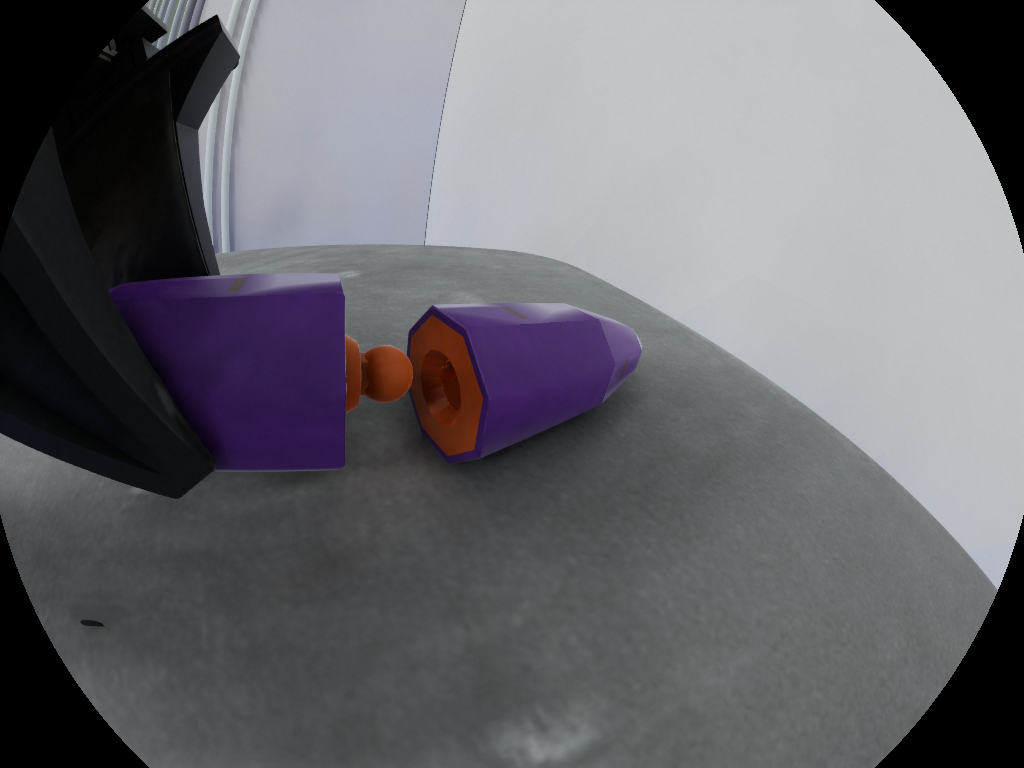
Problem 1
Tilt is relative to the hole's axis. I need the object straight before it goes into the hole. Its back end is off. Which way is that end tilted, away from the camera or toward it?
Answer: Away from the camera.
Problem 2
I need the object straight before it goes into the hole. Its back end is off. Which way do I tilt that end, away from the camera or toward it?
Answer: Toward the camera.
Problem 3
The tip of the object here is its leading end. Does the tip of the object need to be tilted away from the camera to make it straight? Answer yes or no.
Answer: yes
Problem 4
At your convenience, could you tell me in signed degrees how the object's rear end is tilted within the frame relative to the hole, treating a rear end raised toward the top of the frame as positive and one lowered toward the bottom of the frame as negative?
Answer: +11°
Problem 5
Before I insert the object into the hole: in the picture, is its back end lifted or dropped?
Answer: Lifted
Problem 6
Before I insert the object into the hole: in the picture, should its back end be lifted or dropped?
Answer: Dropped
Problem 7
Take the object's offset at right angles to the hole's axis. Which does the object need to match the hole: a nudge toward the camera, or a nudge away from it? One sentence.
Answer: It needs a nudge away from the camera.
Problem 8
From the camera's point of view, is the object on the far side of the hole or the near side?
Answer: The near side
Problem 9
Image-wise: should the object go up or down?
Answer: Down
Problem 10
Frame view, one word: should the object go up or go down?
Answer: down
